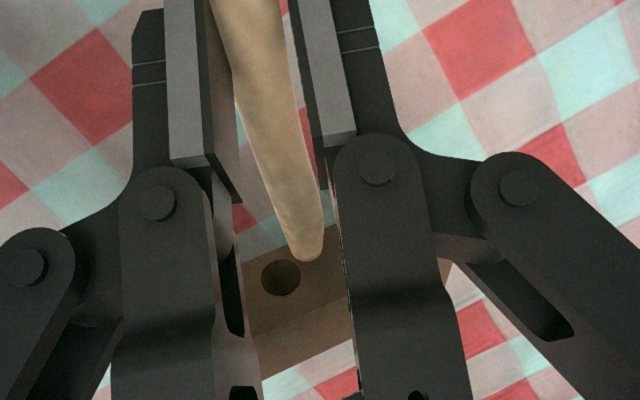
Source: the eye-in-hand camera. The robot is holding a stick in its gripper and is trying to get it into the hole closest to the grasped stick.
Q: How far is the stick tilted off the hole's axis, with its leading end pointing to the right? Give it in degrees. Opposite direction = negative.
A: 1
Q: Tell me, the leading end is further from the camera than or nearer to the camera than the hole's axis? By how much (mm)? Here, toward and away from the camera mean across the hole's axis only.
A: Further, 5 mm
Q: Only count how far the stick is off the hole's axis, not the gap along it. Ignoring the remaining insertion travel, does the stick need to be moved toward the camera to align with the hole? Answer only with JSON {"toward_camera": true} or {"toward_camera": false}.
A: {"toward_camera": true}
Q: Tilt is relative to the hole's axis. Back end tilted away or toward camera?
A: toward
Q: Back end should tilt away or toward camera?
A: away
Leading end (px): (306, 246)
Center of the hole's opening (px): (280, 277)
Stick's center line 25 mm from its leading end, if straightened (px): (300, 212)
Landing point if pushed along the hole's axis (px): (309, 259)
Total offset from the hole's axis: 13 mm
